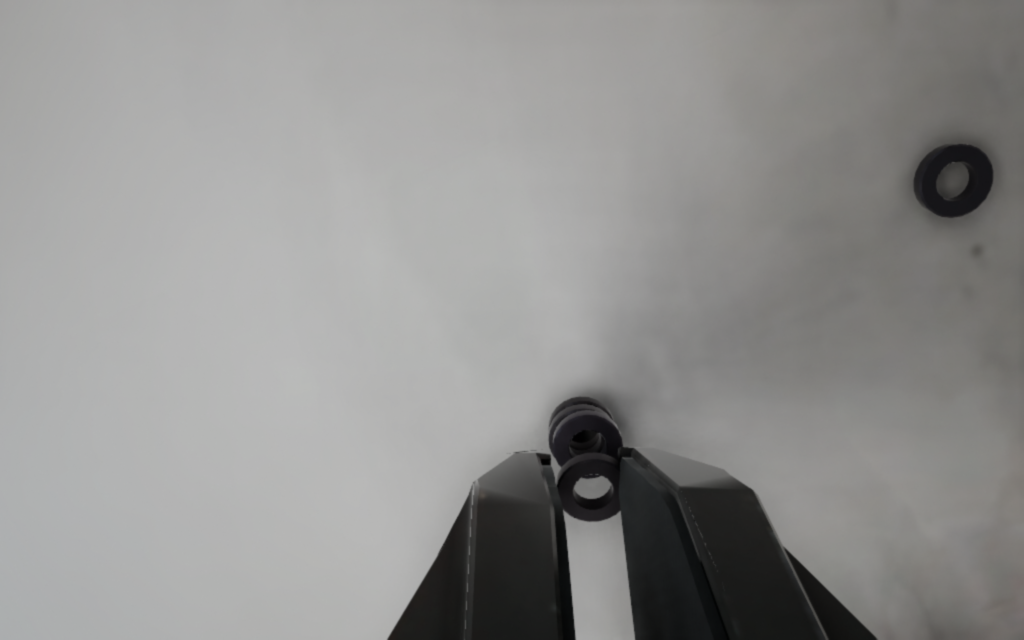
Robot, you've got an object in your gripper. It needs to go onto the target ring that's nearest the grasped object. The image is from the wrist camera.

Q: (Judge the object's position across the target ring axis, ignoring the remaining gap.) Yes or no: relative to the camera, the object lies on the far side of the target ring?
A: Yes
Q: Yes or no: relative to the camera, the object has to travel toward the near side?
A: Yes
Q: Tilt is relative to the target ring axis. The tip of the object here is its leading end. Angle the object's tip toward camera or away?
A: away
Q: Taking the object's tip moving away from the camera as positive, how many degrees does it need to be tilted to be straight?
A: 5°
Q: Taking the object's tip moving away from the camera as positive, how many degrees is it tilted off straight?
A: -5°
